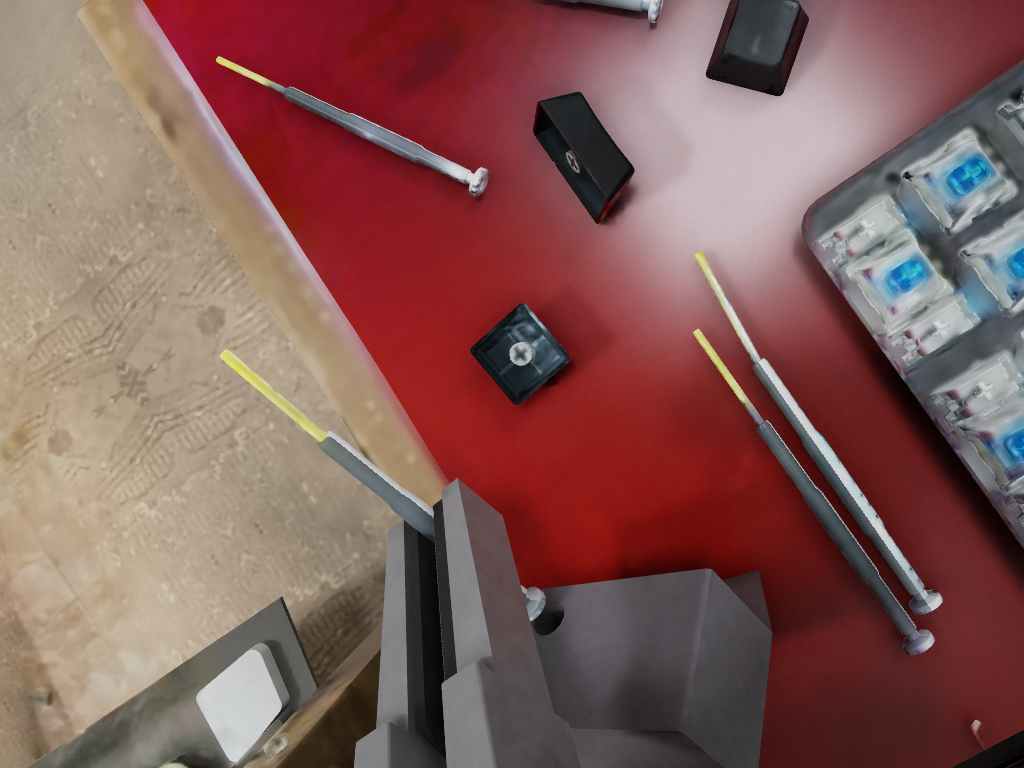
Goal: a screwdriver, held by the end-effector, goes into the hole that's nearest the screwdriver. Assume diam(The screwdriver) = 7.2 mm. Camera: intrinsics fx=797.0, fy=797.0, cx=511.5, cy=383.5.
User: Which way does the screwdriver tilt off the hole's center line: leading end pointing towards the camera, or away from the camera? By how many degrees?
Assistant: 0°
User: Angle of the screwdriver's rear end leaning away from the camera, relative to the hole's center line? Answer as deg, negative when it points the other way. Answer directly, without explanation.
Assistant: 0
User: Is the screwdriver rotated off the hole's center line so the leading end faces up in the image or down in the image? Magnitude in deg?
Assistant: Up, 1°
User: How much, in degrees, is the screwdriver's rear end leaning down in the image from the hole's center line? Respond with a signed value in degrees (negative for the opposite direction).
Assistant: +1
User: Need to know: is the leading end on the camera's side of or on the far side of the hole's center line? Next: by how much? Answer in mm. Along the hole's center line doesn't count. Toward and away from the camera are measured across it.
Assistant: Far side, 2.7 mm
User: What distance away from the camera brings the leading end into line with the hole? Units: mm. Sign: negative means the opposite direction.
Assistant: -2.7
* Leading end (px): (533, 607)
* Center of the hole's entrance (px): (549, 618)
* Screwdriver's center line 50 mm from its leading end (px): (357, 464)
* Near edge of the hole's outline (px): (558, 626)
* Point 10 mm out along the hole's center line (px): (518, 592)
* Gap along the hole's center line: 2.7 mm
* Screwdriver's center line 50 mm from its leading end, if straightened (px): (361, 460)
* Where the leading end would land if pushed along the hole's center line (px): (541, 614)
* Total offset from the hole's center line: 2.7 mm
